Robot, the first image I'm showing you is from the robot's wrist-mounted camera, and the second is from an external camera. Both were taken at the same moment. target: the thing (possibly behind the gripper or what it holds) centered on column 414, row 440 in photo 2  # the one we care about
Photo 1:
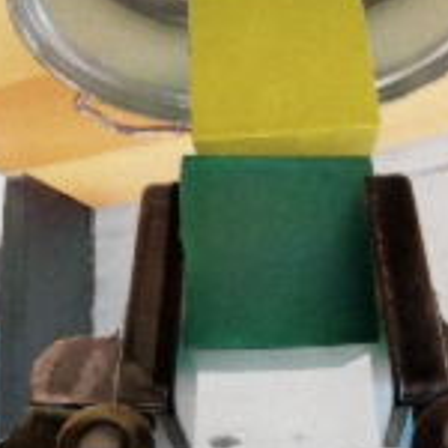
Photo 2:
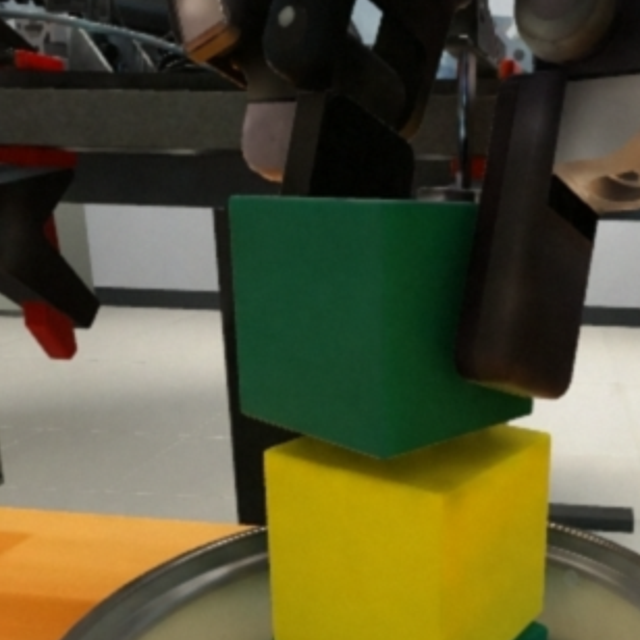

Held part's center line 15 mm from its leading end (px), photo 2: [389, 308]
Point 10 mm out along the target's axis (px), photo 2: [414, 370]
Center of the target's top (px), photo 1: [286, 169]
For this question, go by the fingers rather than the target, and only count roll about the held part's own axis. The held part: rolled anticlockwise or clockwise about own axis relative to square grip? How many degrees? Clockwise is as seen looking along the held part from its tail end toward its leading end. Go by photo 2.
11° clockwise
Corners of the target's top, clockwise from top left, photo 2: [259, 449], [394, 401], [554, 431], [444, 495]
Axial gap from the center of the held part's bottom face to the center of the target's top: 3.1 mm
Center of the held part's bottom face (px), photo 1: [264, 188]
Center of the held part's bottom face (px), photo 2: [390, 415]
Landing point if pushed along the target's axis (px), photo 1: [263, 171]
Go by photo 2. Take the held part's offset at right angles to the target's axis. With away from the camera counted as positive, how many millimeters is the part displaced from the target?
1.9 mm
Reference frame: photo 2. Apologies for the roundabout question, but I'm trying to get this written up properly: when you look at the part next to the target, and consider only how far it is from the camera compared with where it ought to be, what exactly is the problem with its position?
It's too far from the camera
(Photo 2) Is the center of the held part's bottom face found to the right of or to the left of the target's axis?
Left
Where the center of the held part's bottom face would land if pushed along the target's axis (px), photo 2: [390, 436]
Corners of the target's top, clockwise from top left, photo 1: [189, 139], [383, 126], [364, 190], [206, 201]
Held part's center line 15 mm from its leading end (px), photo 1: [269, 275]
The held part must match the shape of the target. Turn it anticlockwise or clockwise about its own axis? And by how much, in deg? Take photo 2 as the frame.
10° anticlockwise
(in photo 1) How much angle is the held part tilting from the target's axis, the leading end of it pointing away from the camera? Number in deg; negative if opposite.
+1
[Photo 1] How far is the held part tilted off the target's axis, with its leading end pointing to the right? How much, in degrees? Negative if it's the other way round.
0
